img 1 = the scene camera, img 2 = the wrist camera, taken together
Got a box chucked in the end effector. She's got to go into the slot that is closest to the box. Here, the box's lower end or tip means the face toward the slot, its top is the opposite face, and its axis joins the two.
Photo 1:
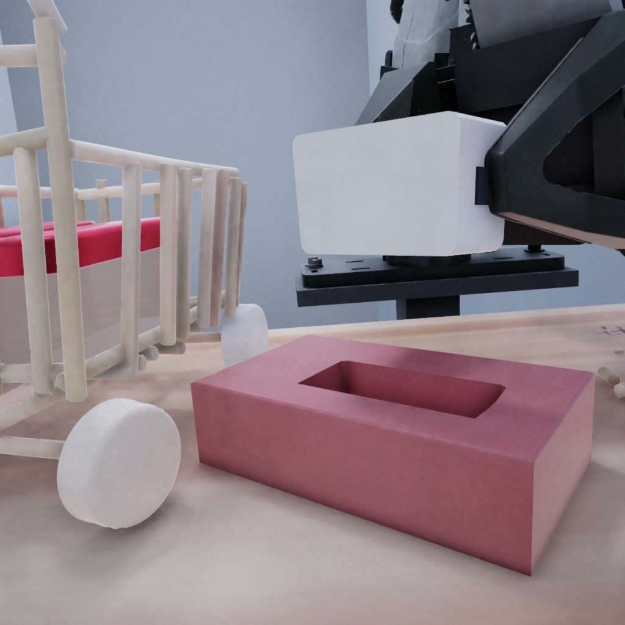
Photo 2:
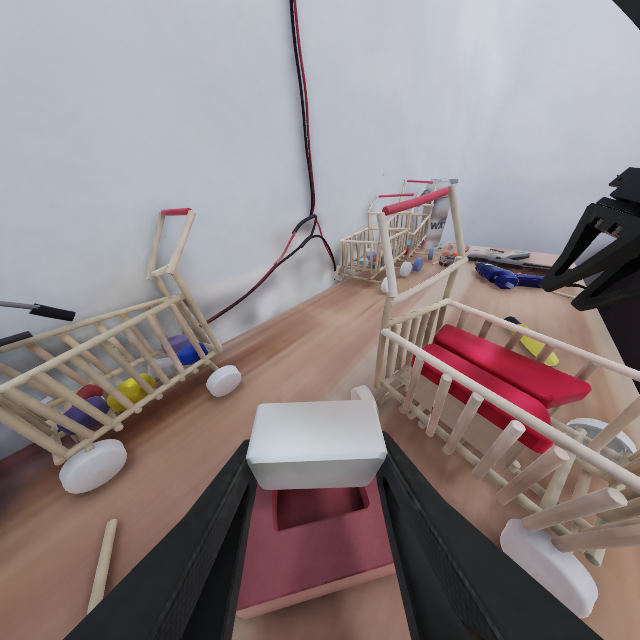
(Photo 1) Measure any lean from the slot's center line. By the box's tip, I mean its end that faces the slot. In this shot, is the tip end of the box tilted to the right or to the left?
It's tilted to the left.
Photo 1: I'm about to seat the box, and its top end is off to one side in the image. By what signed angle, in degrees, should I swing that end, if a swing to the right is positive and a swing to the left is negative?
-2.5°
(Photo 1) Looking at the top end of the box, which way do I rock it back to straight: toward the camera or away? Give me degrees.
Toward the camera, 3.8°
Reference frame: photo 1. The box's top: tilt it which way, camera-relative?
Toward the camera.
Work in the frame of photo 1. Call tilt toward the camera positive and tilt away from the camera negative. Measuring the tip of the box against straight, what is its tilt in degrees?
+3.8°
